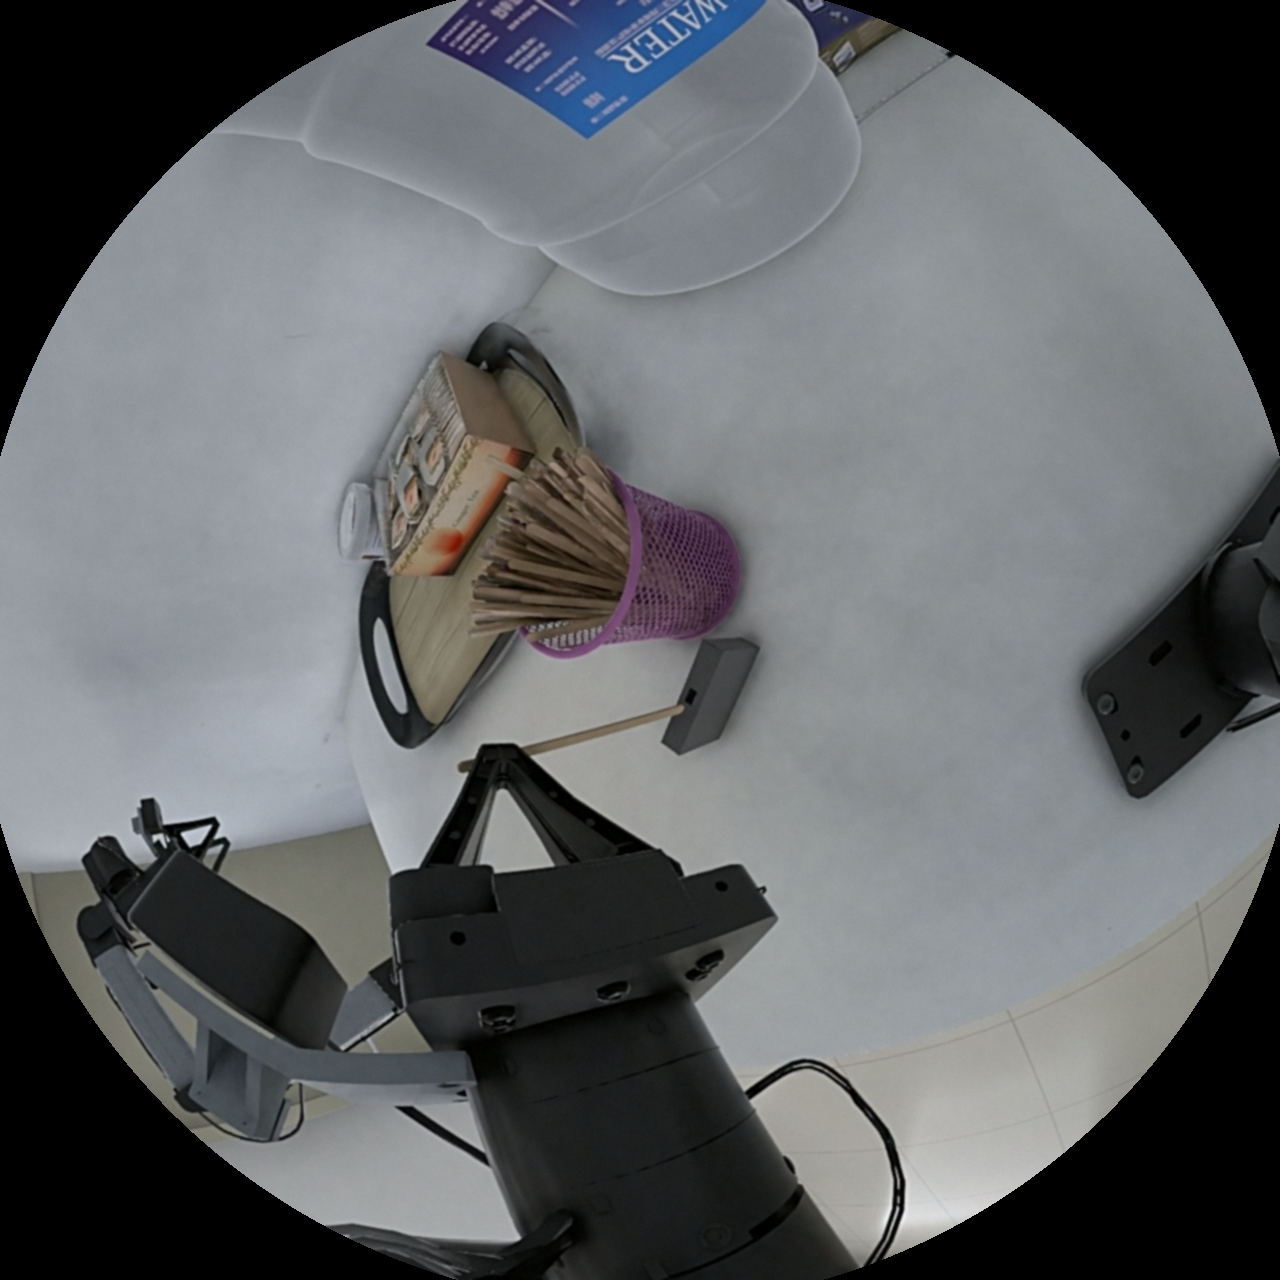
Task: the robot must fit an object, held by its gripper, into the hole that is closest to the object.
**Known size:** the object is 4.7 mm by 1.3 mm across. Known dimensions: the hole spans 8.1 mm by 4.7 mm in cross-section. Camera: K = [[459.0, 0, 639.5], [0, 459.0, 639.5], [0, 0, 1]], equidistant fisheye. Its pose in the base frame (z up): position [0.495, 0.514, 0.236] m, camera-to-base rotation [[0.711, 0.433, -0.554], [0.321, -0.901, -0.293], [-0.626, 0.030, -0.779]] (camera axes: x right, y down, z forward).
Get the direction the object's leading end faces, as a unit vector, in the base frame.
[0.14, 0.16, -0.98]
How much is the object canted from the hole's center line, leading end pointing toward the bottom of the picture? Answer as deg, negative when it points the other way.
-1
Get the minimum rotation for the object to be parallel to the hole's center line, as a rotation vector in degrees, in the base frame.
[-9, 8, 0]
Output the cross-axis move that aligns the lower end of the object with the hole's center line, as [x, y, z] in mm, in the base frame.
[-4.5, 1.9, 0.0]
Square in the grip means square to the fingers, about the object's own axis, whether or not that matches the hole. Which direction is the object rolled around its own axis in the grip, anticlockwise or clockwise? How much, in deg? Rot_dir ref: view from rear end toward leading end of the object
Unclear from this view: somewhere between 9° clockwise and 22° anticlockwise. I'd look again from closer, or from another side.
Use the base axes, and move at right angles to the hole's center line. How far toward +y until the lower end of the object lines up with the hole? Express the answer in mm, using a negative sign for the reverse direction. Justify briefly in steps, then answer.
Move toward the bottom of the picture ≈ -4.4 mm, along [0.67, -0.74, 0.00]
Move away from the viewer ≈ 2.1 mm, along [-0.74, -0.67, 0.00]
y: -4.4 × -0.74 + 2.1 × -0.67 = 1.8 mm
So: 1.8
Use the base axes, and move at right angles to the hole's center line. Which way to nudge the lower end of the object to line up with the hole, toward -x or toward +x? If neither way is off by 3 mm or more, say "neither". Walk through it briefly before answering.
Move toward the bottom of the picture ≈ -4.4 mm, along [0.67, -0.74, 0.00]
Move away from the viewer ≈ 2.1 mm, along [-0.74, -0.67, 0.00]
x: -4.4 × 0.67 + 2.1 × -0.74 = -4.5 mm
So: -x
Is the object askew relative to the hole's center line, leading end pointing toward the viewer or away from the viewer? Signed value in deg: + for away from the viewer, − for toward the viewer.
-12
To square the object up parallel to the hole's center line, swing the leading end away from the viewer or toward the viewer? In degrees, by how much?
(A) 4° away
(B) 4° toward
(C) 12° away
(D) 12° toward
C
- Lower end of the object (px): [682, 708]
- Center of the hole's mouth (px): [690, 696]
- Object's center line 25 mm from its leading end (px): [642, 719]
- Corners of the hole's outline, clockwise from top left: [690, 687], [697, 691], [691, 705], [684, 701]
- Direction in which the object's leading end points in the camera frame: [0.76, -0.11, 0.64]
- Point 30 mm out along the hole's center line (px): [654, 705]
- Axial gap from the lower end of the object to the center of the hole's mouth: 12.3 mm
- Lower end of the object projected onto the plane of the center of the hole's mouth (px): [696, 704]
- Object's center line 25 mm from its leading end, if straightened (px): [650, 716]
